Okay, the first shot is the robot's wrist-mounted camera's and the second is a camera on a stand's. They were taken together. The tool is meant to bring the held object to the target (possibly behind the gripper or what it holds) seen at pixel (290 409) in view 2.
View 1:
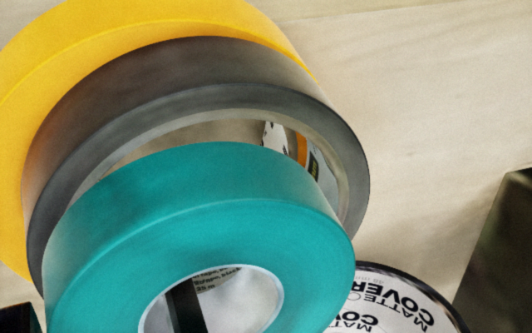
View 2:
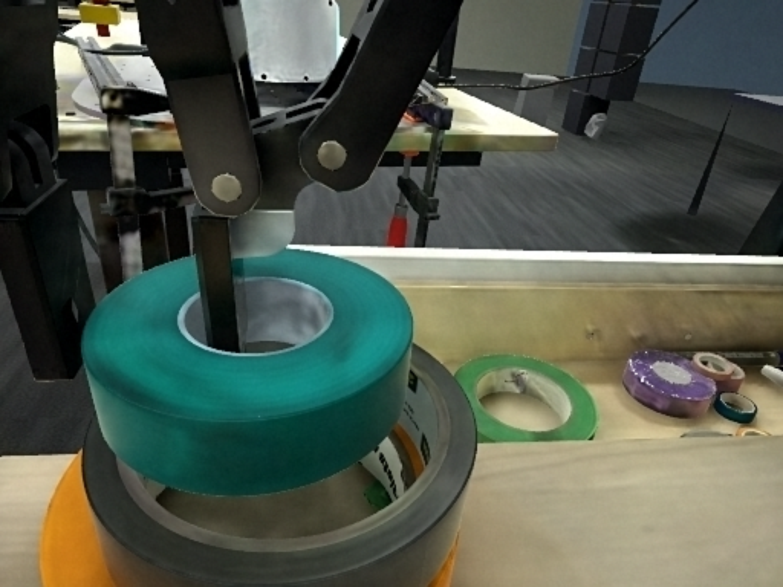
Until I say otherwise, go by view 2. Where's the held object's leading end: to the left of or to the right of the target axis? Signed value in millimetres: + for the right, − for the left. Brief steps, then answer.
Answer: Leading end at (261, 379), target at (290, 409)
Gap along the axis ≈ 7.8 mm
Pushed straight in, it lands at (262, 403)
Its miss has a component of 27.6 px to the left
Scale that way ≈ 4.0 px/mm
Offset = 27.6 / 4.0 = 6.9 mm
Final answer: -6.9

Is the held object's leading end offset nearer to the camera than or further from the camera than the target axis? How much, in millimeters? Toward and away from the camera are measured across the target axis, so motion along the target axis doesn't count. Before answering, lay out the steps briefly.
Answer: View 2: leading end at (261, 379), target at (290, 409)
View 1: leading end at (193, 254), target at (211, 233)
Let g be the gap along the axis, d the offset away from view 2's camera, and s the offset to the right in view 2
s ≈ -6.9 mm
In view 2 it looks 7.7 mm out along the axis: 0.75 g + 0.66 d + 0.02 s = 7.7
In view 1 it looks 3.1 mm out along the axis: 0.75 g - 0.65 d + 0.11 s = 3.1
Solving: g = 7.8 mm, d = 3.0 mm
Final answer: 3.0 mm further

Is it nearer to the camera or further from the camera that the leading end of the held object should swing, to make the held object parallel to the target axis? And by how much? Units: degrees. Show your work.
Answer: Leading end at (261, 379)
10 mm back along its center line: (259, 346)
If it were straight, that would be at (260, 346)
The difference has a component of 0.1 px nearer to the camera
At about 2.38 px/mm, that's 0.1 / 2.38 = 0.0 mm
Its rear end leans asin(0.0 / 10) = 0° that way
Final answer: 0°
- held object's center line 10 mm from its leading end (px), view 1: (203, 284)
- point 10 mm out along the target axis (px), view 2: (290, 377)
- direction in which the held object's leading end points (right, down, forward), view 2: [-0.07, 0.87, 0.49]
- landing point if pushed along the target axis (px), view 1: (185, 232)

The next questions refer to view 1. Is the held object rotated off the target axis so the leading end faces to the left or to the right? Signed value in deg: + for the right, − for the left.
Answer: 1
